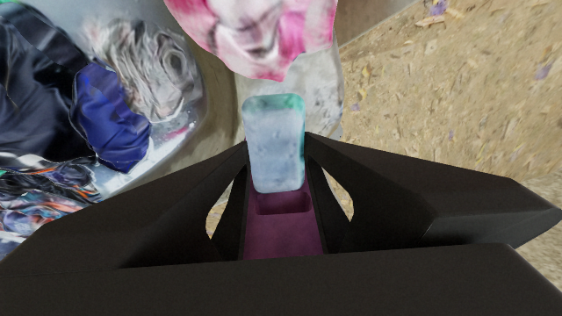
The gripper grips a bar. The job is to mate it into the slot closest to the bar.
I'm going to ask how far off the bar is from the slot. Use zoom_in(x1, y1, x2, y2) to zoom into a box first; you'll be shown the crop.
zoom_in(200, 60, 390, 250)
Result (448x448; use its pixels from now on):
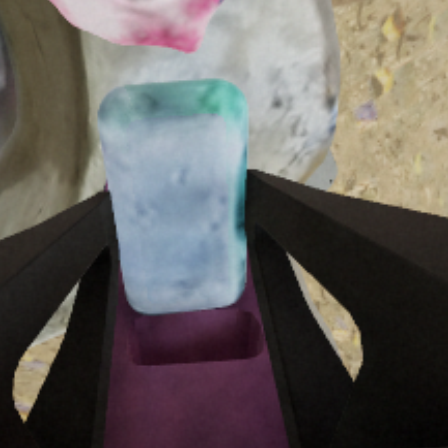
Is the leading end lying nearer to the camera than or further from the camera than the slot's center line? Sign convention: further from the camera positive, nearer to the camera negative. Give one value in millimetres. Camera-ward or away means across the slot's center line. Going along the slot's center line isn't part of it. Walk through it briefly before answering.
Leading end at (187, 303), slot at (194, 335)
Gap along the axis ≈ 2.2 mm
Pushed straight in, it lands at (187, 308)
Its miss has a component of 27.3 px further from the camera
Scale that way ≈ 2.84 px/mm
Offset = 27.3 / 2.84 = 9.6 mm
=> 9.6
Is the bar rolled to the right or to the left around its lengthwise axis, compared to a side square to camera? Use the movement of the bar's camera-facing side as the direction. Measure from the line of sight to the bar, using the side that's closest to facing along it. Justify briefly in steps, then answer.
Across its leading end, its midline runs from (138, 309) to (234, 297)
Square to the camera, that would run from (138, 307) to (235, 299)
So it's rolled about 5° to the right
=> Right
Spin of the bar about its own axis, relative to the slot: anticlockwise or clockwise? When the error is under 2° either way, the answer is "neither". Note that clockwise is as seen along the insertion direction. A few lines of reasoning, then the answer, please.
Across its leading end, its midline runs from (138, 309) to (234, 297)
Matched to the slot, that would run from (138, 307) to (235, 299)
So it's rolled about 5° anticlockwise
=> Anticlockwise
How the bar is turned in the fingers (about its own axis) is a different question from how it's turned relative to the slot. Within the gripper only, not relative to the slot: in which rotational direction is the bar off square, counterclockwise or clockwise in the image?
Counterclockwise
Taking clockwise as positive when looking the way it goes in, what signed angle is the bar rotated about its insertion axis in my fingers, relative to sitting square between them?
-5°
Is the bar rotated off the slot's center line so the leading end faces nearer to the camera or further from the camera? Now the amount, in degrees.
Nearer, 12°
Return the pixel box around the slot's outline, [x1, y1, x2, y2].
[126, 308, 263, 365]
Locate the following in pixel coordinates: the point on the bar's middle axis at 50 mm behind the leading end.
(174, 135)
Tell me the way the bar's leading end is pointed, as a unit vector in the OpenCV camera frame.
[0.05, 0.88, 0.47]
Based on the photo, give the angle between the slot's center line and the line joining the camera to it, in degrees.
35°
